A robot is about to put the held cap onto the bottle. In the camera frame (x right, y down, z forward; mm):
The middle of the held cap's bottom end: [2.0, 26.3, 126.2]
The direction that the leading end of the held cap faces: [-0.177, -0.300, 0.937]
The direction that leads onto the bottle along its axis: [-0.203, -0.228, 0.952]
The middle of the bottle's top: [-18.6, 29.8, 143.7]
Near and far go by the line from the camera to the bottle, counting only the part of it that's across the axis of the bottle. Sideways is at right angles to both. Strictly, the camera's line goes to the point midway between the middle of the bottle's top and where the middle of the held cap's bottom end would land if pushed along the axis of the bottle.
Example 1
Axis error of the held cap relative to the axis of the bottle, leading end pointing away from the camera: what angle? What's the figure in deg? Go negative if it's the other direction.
-4
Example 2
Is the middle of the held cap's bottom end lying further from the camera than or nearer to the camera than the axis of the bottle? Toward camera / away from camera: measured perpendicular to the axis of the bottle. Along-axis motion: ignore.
nearer
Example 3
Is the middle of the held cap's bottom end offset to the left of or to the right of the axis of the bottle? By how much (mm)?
right, 18.3 mm
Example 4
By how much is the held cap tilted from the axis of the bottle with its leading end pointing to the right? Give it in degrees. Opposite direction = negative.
3
